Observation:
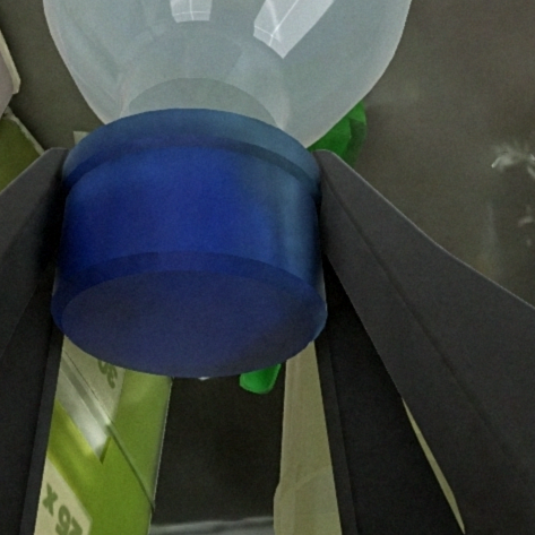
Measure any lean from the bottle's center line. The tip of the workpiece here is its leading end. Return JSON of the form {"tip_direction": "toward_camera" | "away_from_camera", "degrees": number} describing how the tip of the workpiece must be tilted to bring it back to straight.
{"tip_direction": "away_from_camera", "degrees": 16.9}
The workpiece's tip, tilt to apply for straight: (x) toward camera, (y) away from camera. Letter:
y
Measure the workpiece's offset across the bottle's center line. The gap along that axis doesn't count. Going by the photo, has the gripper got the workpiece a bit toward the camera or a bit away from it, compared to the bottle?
A bit toward the camera, 3.5 mm.
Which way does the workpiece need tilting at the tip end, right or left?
Right
